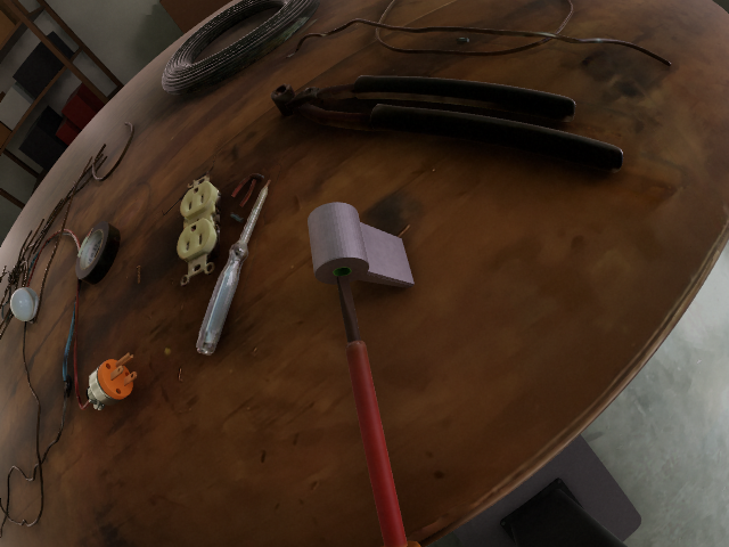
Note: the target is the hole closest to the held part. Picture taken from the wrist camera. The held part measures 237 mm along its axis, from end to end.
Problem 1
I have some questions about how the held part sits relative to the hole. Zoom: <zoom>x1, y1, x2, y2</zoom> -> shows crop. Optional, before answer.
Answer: <zoom>300, 240, 420, 360</zoom>
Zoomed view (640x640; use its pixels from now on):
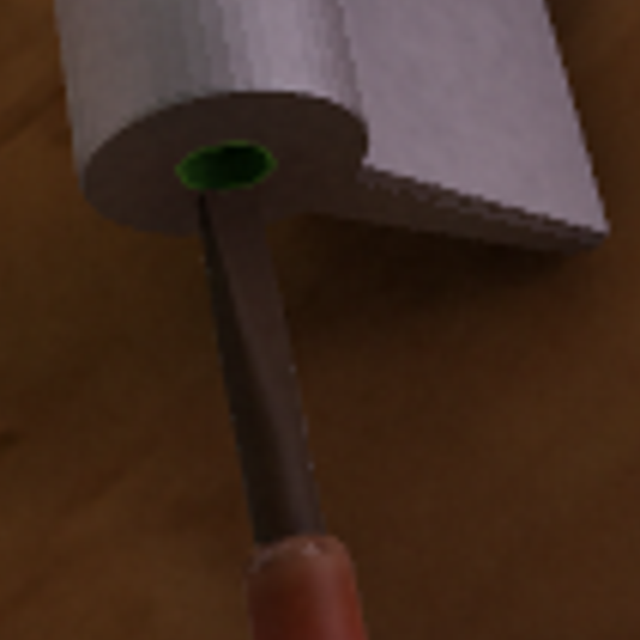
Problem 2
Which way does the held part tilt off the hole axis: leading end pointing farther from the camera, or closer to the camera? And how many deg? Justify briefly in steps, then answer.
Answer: If it were straight, the held part would be seen about 63° from end-on
It's seen about 63° from end-on
Its tail end leans 63 - 63 = 0°
Final answer: 0°
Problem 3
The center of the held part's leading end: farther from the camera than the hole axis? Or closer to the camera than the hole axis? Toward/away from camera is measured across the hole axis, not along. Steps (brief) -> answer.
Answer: Leading end at (226, 196), hole at (226, 167)
Gap along the axis ≈ 1.2 mm
Pushed straight in, it lands at (224, 184)
Its miss has a component of 16.4 px farther from the camera
Scale that way ≈ 5.6 px/mm
Offset = 16.4 / 5.6 = 2.9 mm
Final answer: farther
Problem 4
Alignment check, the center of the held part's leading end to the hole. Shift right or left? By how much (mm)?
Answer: 0.4 mm right
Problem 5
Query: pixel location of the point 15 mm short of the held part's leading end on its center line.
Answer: (256, 361)
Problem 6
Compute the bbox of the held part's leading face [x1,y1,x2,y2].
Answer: [194, 186, 258, 205]
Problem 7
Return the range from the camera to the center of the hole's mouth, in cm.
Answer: 15.4 cm
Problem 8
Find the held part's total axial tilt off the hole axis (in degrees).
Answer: 0
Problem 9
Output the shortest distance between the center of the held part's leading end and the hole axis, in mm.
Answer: 2.9
